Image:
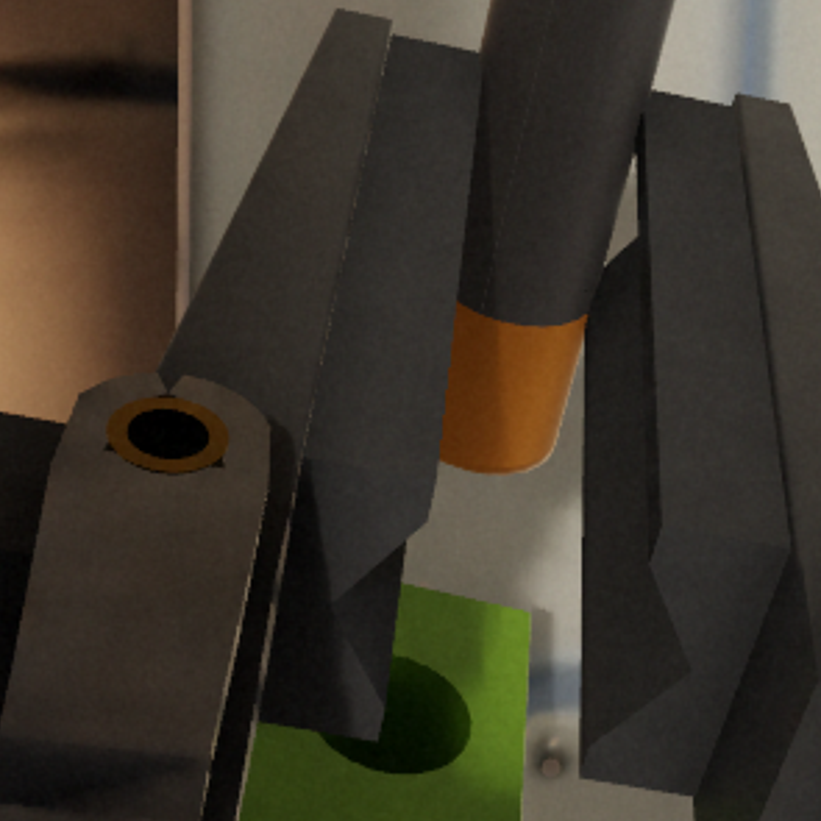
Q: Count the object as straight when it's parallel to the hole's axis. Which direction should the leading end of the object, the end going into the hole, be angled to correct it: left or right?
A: left

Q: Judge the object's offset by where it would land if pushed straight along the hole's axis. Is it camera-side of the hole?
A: No.

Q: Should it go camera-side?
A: Yes.
